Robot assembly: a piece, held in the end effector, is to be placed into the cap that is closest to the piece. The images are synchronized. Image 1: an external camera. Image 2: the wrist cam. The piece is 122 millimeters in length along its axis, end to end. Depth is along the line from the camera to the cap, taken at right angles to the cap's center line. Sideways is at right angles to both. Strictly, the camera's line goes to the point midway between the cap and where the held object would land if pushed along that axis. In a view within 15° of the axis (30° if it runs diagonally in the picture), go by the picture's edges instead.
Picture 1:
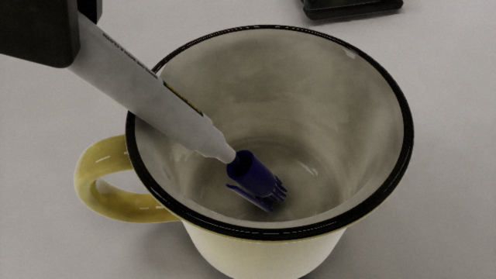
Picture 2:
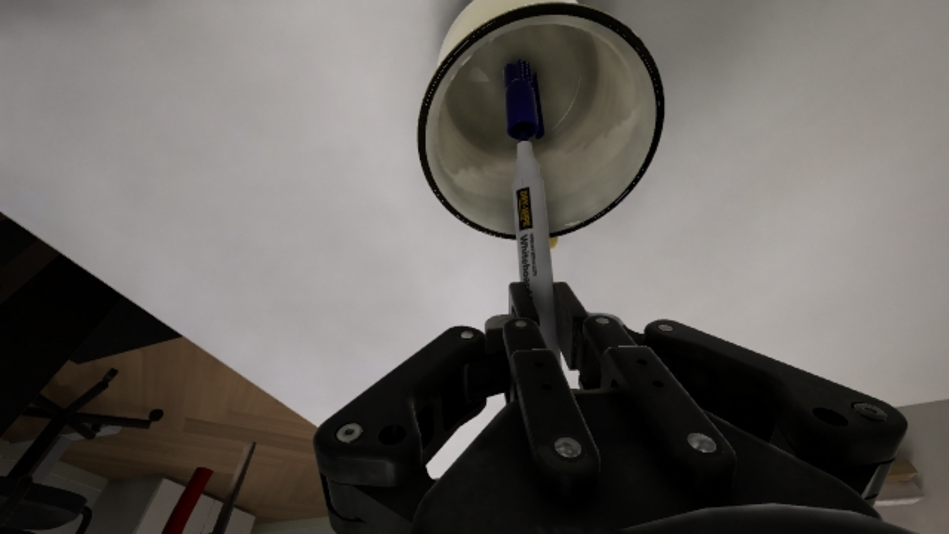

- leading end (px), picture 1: [238, 163]
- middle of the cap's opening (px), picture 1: [239, 164]
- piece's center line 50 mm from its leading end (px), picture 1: [156, 102]
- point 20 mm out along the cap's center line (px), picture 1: [214, 143]
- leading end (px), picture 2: [523, 131]
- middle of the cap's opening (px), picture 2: [522, 130]
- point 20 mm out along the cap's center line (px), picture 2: [526, 165]
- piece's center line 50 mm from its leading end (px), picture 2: [531, 225]
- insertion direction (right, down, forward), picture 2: [-0.04, -0.95, 0.30]
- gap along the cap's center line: 0.8 mm
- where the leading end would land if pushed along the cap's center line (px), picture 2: [523, 130]
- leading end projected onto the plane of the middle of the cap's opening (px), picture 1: [239, 164]

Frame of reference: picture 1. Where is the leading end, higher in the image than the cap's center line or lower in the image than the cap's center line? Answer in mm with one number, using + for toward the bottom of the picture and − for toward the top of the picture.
0.0

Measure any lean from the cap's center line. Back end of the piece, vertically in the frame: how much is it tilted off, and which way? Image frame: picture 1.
2.0°, down

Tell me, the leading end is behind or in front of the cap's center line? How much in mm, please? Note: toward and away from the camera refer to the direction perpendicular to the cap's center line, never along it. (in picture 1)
0.0 mm
